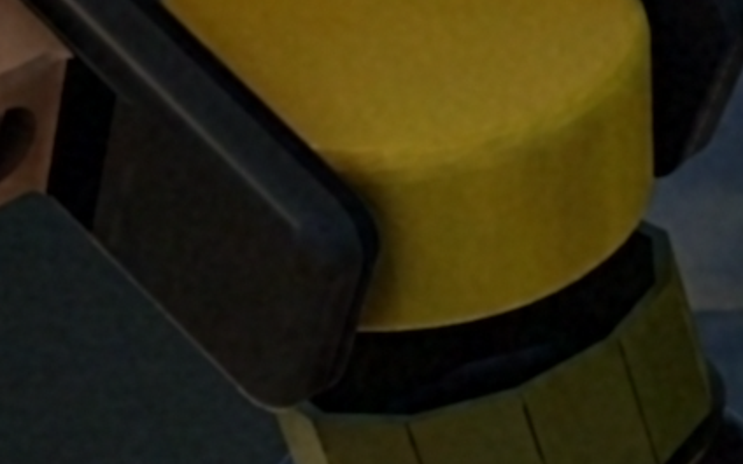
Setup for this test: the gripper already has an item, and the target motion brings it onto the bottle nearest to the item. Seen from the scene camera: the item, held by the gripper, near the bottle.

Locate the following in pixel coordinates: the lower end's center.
(401, 197)
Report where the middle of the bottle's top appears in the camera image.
(467, 308)
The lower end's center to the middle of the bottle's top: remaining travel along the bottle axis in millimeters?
10.3 mm
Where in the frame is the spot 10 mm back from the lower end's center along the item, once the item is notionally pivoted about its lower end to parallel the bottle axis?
(365, 89)
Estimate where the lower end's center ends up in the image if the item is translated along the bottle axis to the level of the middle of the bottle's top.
(438, 303)
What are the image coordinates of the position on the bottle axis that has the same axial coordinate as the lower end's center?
(431, 200)
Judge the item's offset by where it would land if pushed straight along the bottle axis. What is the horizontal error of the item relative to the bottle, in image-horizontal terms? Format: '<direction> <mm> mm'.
left 2.2 mm
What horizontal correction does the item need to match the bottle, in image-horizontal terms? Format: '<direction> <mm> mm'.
right 2.2 mm
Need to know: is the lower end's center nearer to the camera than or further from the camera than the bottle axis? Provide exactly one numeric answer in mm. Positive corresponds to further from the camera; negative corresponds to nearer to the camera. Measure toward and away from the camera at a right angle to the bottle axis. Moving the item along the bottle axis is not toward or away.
2.7
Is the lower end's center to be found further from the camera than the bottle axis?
Yes
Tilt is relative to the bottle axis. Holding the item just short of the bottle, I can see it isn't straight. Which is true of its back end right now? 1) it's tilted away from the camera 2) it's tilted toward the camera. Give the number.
2
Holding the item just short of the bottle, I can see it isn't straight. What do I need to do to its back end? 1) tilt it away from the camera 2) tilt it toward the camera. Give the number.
1
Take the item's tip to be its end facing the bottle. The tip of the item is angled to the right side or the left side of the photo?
It is angled to the left side.
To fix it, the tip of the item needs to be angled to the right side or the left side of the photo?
It needs to be angled to the right side.
